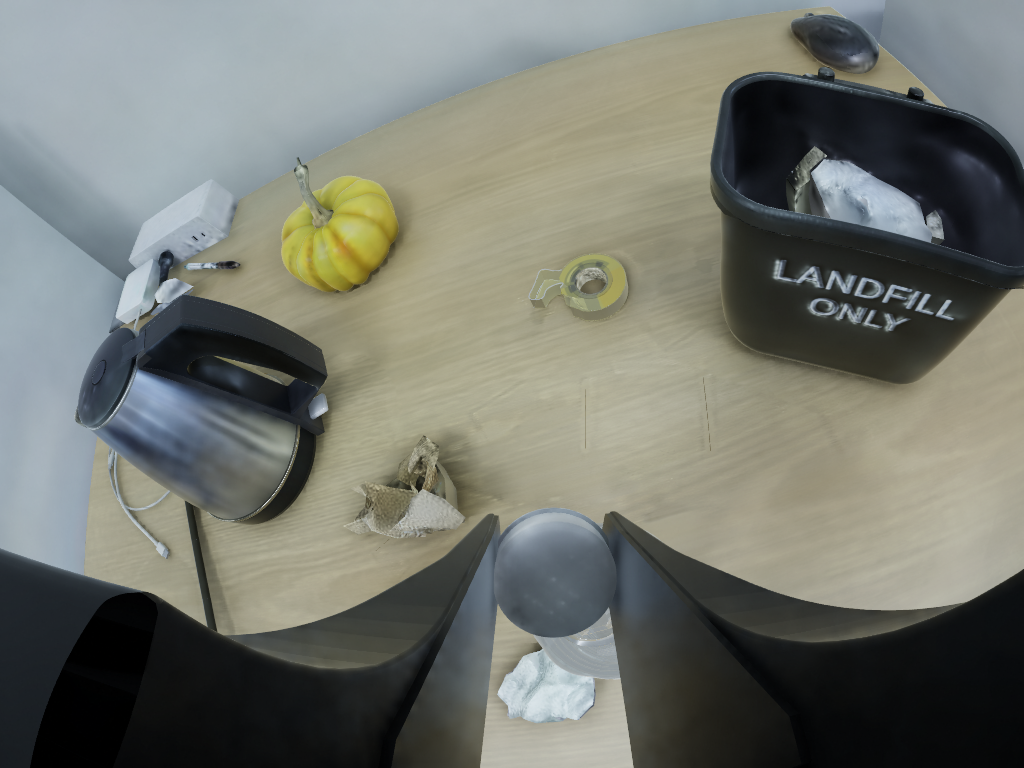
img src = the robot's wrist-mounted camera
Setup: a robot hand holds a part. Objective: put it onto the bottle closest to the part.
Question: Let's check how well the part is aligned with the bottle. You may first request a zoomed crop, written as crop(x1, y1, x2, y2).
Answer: crop(490, 450, 690, 650)
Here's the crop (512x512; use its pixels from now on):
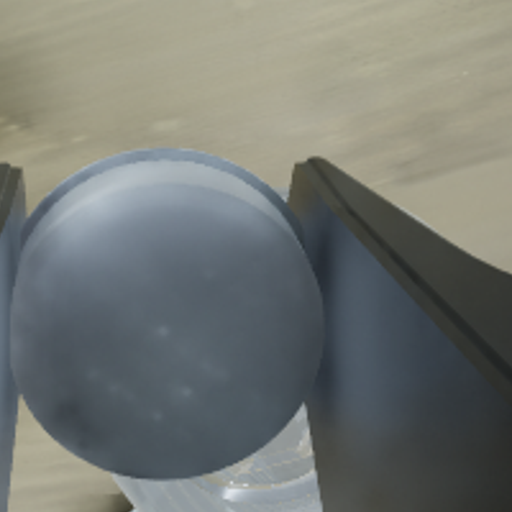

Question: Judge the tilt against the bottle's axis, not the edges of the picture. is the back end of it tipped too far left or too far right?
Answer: right

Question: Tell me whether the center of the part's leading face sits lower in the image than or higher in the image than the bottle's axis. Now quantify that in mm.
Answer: higher, 7.8 mm

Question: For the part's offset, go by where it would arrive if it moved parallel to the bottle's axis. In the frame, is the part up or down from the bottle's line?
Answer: It's up from the line in the frame.

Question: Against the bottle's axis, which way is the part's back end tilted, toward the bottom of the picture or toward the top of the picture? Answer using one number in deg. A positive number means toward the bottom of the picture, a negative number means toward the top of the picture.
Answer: +20

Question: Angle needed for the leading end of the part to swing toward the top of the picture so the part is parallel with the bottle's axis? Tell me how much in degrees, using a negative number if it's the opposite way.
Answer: -20

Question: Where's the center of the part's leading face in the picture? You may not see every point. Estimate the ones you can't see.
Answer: (161, 300)

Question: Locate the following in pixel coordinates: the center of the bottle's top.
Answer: (249, 386)

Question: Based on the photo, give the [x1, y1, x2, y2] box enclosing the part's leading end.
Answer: [2, 146, 317, 444]

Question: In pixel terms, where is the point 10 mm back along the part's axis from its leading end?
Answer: (166, 332)

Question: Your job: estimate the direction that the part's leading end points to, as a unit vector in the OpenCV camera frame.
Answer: [0.03, 0.07, 1.00]

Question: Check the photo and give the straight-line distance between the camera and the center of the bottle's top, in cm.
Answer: 16.1 cm

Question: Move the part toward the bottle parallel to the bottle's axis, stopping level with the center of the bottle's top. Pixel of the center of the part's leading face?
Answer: (234, 322)

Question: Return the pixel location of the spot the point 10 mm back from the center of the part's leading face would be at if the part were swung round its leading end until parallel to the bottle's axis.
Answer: (134, 292)
